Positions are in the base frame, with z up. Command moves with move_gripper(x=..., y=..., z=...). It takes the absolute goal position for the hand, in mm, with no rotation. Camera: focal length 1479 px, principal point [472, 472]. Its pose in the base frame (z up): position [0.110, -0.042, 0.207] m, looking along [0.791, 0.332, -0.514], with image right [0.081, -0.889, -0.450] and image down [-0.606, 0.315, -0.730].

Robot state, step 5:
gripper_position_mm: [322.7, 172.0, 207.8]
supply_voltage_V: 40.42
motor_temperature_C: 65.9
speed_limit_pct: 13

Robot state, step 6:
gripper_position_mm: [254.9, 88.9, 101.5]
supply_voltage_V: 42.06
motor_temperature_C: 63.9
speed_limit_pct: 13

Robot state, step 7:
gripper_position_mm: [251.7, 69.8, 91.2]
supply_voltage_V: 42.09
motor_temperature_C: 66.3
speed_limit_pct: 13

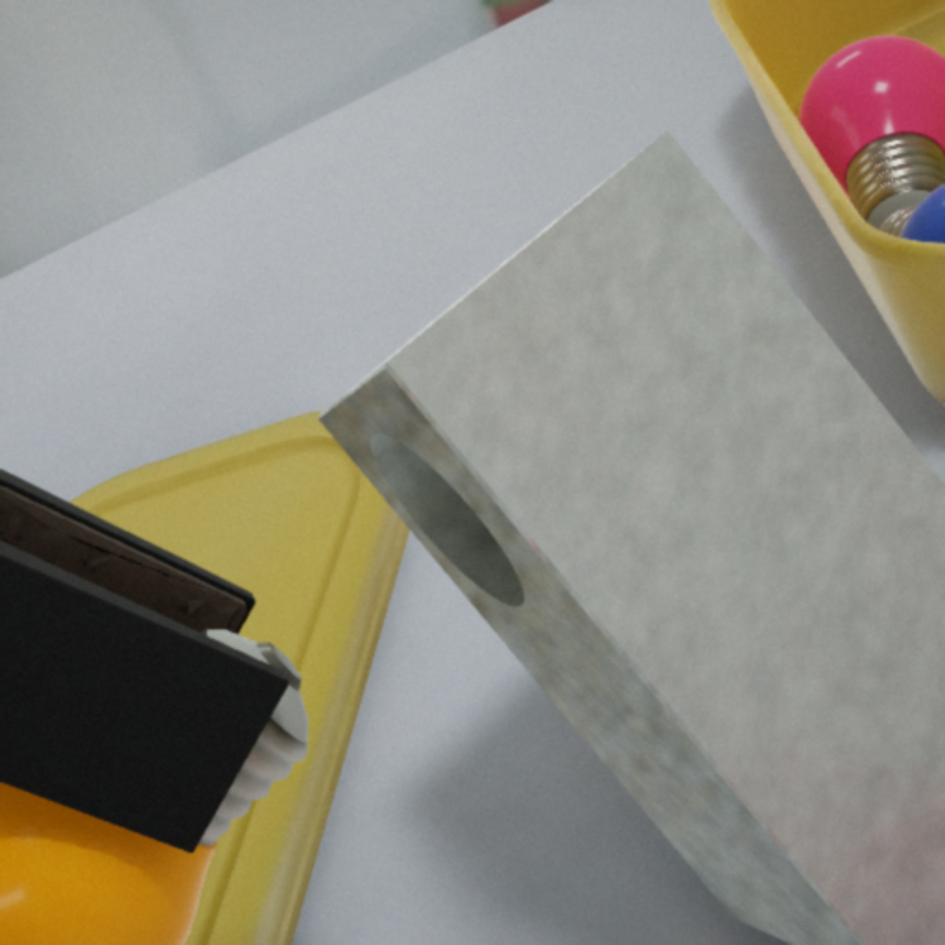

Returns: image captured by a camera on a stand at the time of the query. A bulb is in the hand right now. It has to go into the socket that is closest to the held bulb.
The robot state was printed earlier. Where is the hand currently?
[251.7, 69.8, 91.2]

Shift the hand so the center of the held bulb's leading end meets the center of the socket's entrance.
move_gripper(x=274.7, y=48.2, z=88.8)

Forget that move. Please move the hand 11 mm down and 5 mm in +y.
move_gripper(x=251.7, y=74.8, z=80.2)
